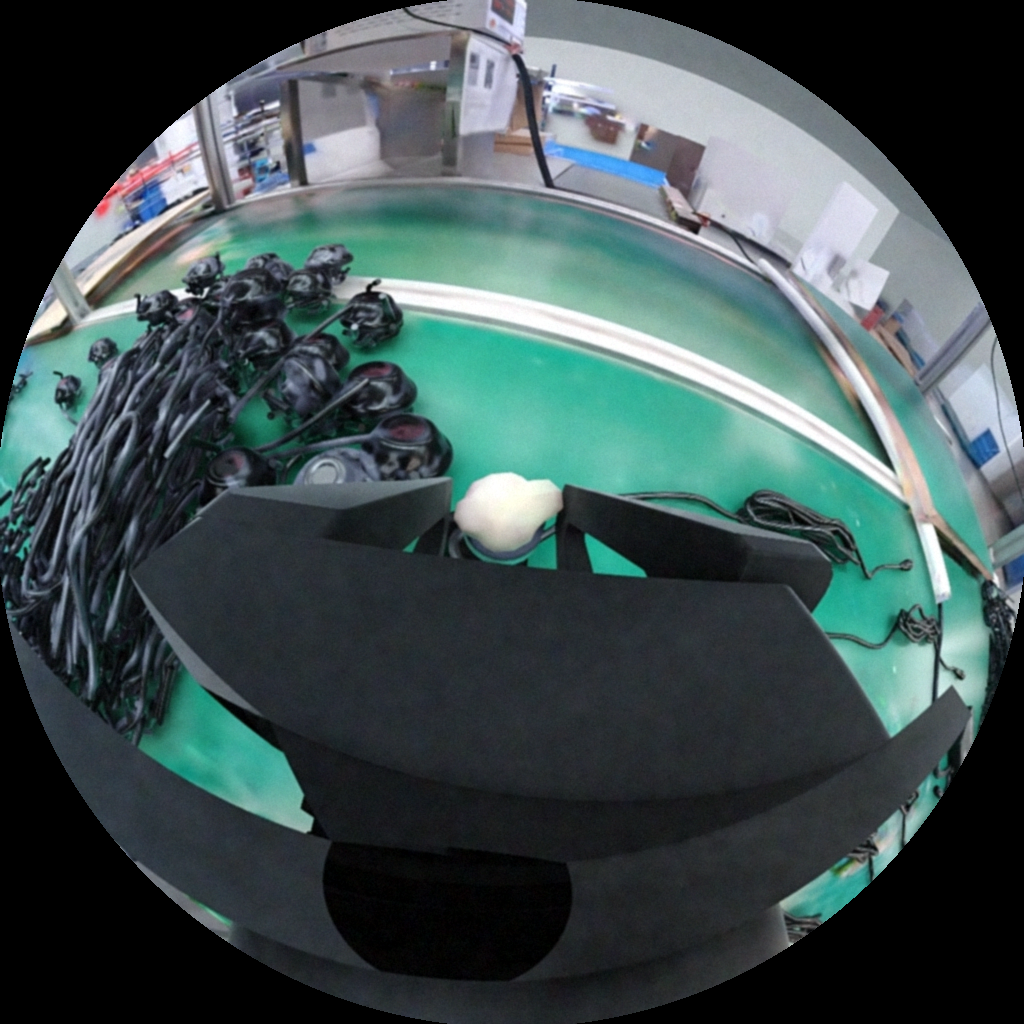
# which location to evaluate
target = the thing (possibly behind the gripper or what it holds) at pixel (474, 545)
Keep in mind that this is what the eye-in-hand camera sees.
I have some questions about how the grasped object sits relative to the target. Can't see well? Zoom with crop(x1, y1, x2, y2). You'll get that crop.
crop(400, 450, 560, 610)
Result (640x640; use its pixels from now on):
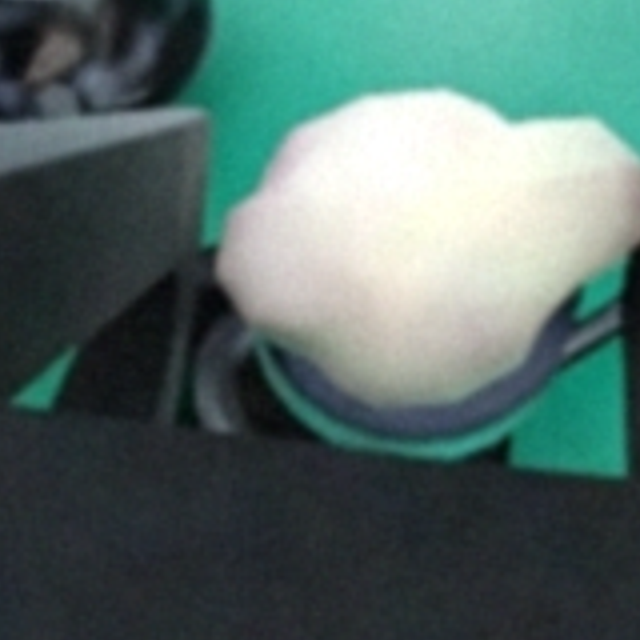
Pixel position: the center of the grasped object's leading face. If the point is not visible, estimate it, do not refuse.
(409, 307)
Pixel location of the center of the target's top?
(298, 383)
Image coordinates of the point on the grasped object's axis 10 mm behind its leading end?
(422, 255)
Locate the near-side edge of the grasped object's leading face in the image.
(389, 461)
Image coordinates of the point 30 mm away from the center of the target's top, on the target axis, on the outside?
(307, 228)
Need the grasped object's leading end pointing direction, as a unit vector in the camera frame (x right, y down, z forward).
[-0.11, 0.41, 0.90]
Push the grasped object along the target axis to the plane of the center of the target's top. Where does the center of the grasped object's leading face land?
(395, 368)
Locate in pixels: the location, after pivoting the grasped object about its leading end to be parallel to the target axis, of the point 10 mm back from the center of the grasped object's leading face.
(422, 253)
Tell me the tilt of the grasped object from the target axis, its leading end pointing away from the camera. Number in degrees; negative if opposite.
1
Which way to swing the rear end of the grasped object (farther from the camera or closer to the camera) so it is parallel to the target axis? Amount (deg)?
1° farther
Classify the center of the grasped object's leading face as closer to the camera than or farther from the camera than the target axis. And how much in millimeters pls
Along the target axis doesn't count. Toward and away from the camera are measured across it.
2.7 mm farther
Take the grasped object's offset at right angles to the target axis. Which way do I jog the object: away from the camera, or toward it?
toward
